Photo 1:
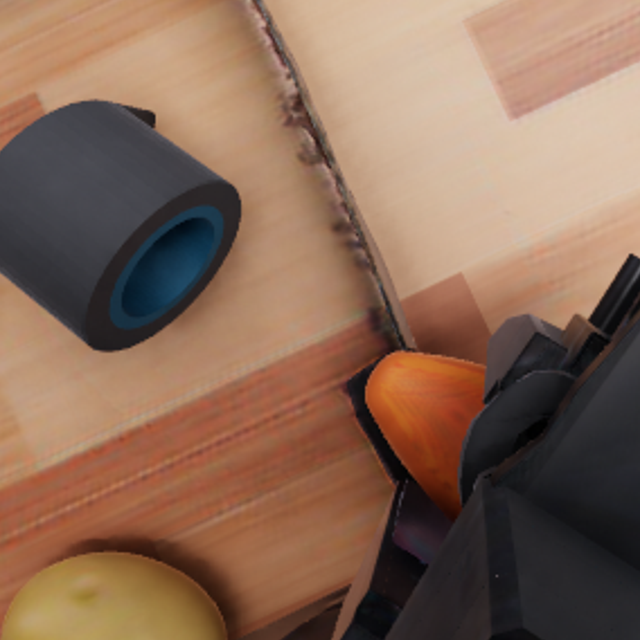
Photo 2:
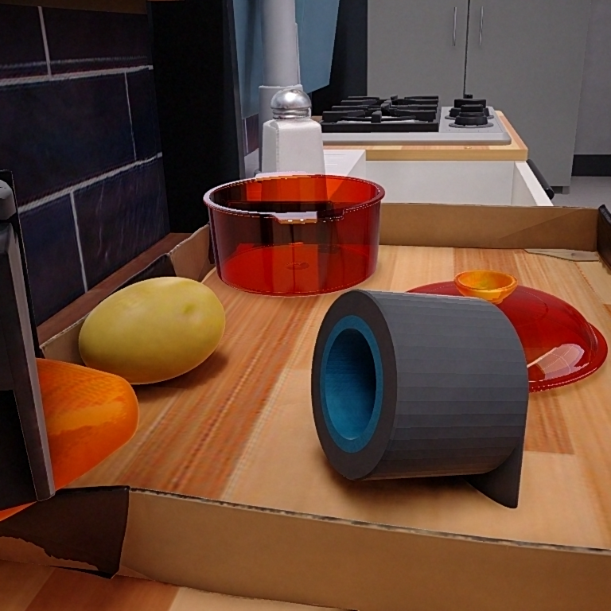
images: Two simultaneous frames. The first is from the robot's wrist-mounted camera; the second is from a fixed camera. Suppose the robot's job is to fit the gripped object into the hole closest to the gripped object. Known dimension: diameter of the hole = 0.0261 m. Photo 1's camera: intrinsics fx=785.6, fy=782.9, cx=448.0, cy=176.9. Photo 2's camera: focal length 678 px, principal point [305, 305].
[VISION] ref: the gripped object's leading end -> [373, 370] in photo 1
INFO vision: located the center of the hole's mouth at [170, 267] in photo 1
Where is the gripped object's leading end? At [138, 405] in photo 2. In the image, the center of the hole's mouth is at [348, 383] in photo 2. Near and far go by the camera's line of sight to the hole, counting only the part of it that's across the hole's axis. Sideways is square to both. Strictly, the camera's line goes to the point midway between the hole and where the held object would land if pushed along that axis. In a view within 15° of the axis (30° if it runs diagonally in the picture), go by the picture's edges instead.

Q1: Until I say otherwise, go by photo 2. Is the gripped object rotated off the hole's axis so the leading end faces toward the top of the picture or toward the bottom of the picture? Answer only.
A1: up
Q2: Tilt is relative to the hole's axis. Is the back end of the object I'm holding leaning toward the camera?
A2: No.
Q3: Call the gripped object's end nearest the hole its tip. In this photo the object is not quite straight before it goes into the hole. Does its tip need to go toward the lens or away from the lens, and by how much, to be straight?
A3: Away from the lens, 6.3°
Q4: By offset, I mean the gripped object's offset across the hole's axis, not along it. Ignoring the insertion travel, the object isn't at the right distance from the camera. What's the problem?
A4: It's too close to the camera.
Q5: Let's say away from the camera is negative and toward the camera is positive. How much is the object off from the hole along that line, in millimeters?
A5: +6.4 mm
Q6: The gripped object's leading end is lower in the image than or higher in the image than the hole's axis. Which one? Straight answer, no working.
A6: lower
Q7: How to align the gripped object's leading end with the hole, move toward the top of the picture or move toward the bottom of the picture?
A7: up
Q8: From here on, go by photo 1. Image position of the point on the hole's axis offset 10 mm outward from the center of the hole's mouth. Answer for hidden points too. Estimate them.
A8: [204, 293]
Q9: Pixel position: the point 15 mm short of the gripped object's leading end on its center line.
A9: [434, 411]
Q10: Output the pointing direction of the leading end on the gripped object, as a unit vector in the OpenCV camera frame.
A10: [-0.83, -0.55, 0.02]
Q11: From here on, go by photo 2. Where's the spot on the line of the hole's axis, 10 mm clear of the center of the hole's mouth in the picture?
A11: [309, 382]
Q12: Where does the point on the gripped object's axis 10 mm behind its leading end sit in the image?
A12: [85, 415]
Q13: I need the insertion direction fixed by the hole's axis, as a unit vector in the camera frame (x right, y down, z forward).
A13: [0.92, 0.05, 0.40]
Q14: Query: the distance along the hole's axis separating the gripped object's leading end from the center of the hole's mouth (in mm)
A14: 49.9
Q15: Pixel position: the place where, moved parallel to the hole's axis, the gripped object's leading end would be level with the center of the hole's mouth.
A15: [361, 404]
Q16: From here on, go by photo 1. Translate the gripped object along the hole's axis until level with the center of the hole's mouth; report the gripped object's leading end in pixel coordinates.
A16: [193, 237]
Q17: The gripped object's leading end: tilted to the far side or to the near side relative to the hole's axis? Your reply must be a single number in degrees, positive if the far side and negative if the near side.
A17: -12.5
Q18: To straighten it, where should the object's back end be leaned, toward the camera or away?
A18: It should be leaned toward the camera.
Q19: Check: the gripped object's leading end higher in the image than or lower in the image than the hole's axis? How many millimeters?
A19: 8.0 mm higher
